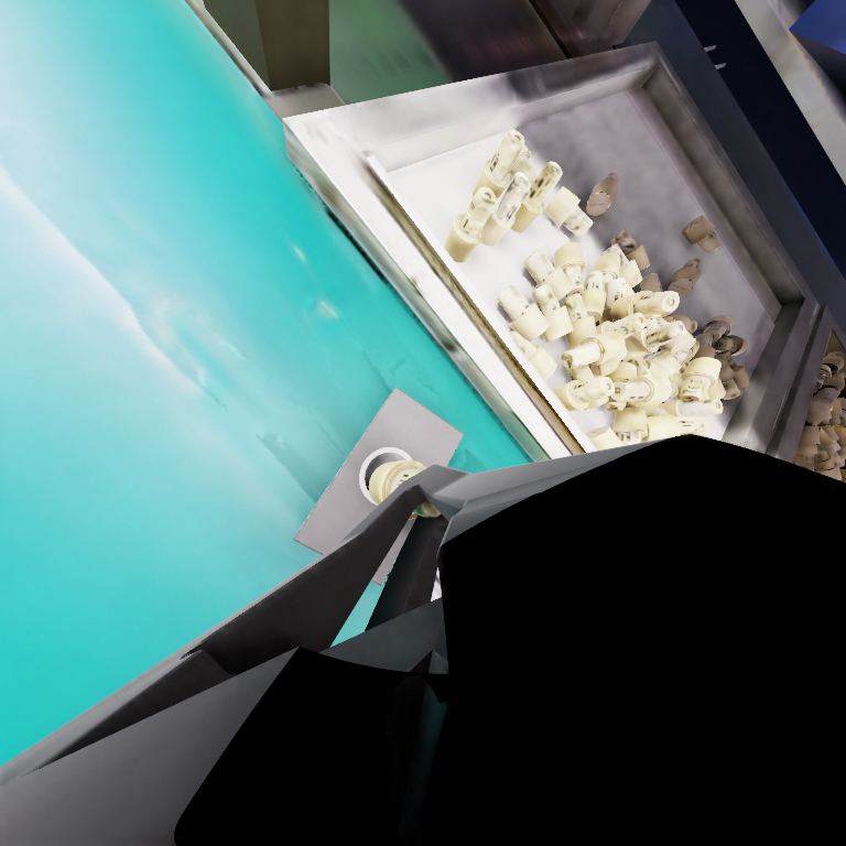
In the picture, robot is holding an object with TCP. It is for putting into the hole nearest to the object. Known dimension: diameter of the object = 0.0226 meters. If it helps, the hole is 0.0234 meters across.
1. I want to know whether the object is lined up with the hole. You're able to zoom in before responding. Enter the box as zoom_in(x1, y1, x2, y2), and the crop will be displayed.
zoom_in(330, 440, 450, 560)
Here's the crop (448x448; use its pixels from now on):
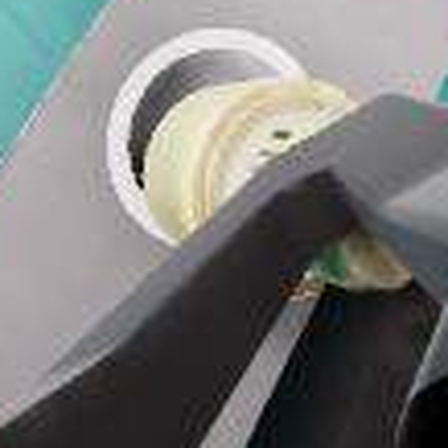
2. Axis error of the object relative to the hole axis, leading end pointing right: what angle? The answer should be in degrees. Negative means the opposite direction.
-11
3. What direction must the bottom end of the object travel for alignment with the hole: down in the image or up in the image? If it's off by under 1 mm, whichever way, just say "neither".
Up
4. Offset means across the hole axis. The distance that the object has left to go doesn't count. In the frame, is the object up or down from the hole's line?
It's down from the line in the frame.
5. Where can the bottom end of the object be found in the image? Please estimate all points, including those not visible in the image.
(222, 168)
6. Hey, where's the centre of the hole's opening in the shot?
(218, 137)
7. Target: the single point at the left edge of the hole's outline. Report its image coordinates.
(126, 139)
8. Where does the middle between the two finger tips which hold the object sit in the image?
(376, 188)
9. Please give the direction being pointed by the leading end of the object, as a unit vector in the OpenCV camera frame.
[-0.48, 0.12, 0.87]
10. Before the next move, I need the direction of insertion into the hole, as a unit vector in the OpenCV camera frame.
[-0.30, 0.14, 0.94]
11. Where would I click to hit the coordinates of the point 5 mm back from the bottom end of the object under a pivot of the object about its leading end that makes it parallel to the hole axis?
(230, 172)
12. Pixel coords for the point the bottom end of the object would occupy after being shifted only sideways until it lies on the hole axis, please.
(230, 142)
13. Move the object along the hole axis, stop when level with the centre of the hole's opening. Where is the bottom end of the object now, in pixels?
(210, 162)
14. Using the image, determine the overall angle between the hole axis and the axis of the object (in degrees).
11
